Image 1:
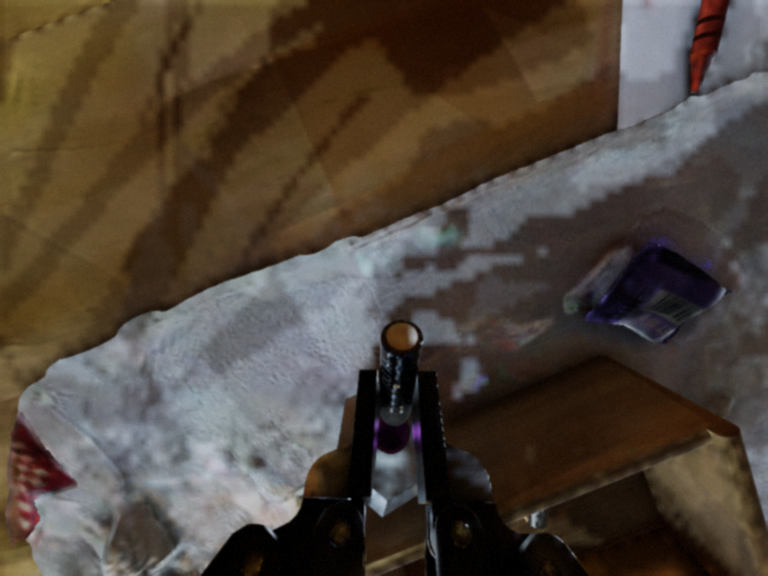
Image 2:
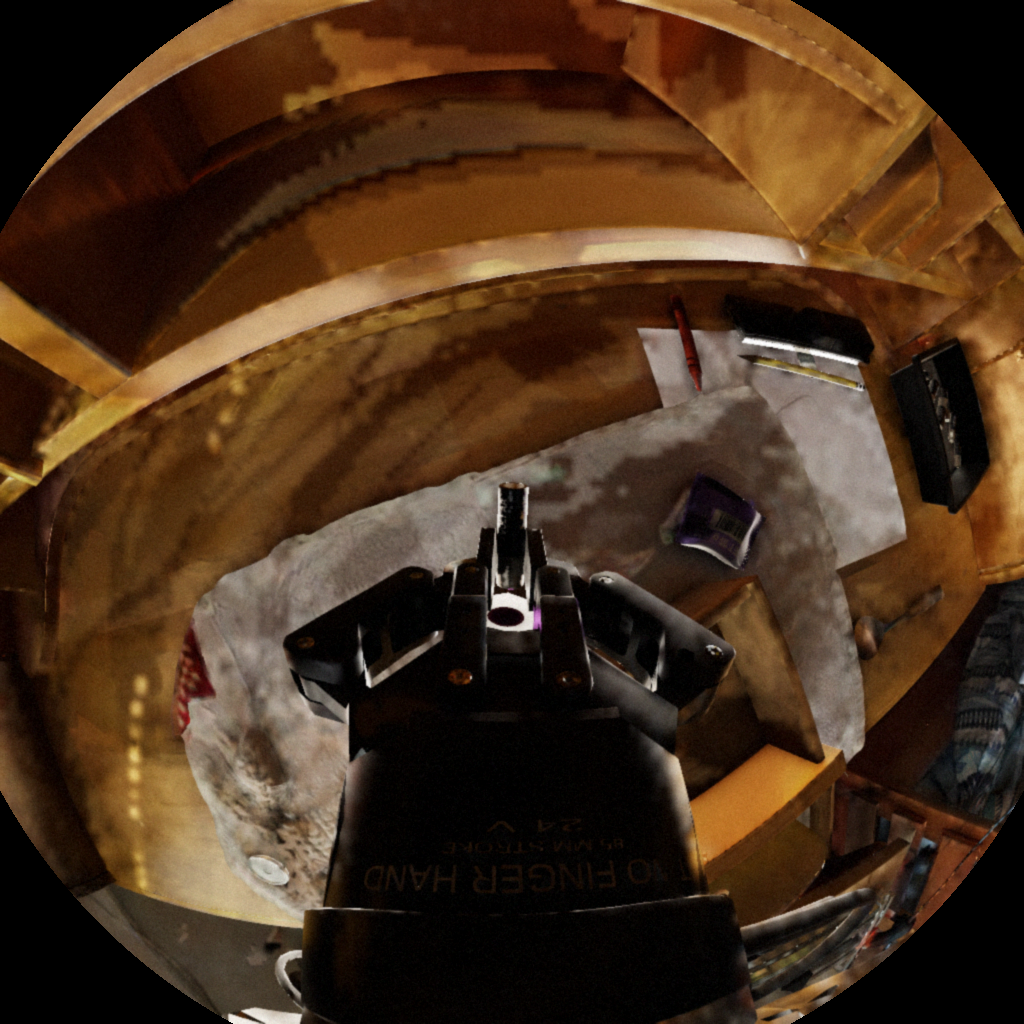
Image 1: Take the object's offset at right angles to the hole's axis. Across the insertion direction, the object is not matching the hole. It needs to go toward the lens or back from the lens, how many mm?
Toward the lens, 1.8 mm.
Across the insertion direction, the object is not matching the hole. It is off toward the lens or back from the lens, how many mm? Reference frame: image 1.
Back from the lens, 1.8 mm.
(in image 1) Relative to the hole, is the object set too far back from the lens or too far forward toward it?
Too far back from the lens, 1.8 mm.
